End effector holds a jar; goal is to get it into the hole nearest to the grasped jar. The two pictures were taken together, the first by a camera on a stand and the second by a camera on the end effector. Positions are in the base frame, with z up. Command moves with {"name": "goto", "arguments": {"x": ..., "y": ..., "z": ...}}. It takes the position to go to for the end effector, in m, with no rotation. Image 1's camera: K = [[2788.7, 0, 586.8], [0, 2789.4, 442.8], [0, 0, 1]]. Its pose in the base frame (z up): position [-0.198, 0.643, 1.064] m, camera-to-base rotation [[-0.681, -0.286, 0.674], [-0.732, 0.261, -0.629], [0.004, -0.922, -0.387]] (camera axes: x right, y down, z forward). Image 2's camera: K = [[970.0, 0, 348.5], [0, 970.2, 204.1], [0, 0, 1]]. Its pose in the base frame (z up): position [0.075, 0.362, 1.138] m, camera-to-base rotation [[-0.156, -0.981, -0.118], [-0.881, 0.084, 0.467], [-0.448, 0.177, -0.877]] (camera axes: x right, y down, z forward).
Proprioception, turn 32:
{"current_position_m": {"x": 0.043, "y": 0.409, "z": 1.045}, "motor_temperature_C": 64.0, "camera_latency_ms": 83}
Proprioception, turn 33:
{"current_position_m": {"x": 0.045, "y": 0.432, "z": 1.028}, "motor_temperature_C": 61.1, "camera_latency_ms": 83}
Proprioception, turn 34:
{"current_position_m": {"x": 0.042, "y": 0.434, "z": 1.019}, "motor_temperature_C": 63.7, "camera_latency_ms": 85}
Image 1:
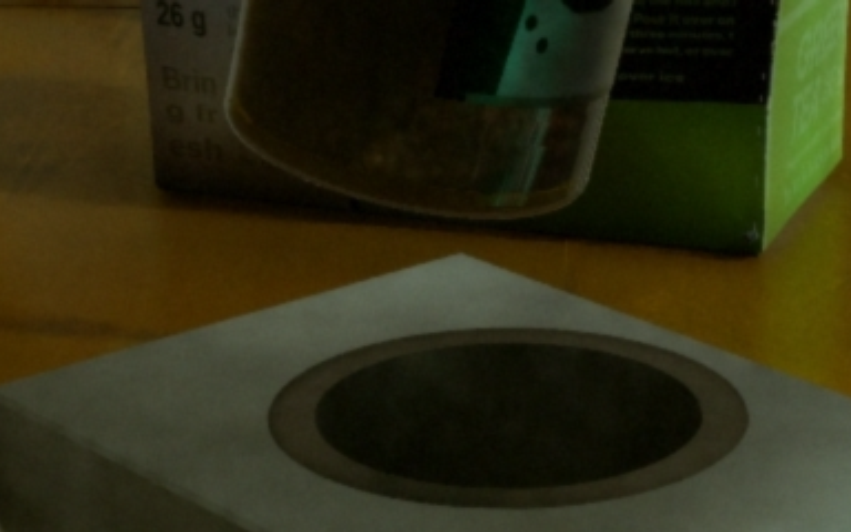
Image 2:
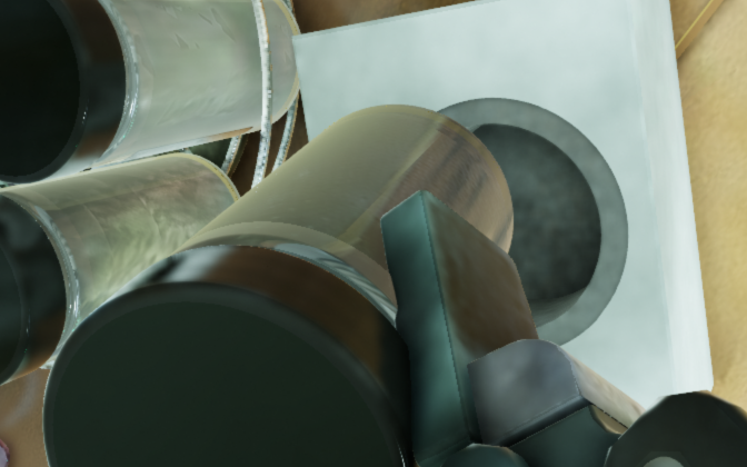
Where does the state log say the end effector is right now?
{"x": 0.042, "y": 0.434, "z": 1.019}

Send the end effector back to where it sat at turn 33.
{"name": "goto", "arguments": {"x": 0.045, "y": 0.432, "z": 1.028}}

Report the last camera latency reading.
85 ms

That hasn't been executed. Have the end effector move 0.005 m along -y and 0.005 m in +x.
{"name": "goto", "arguments": {"x": 0.047, "y": 0.429, "z": 1.019}}
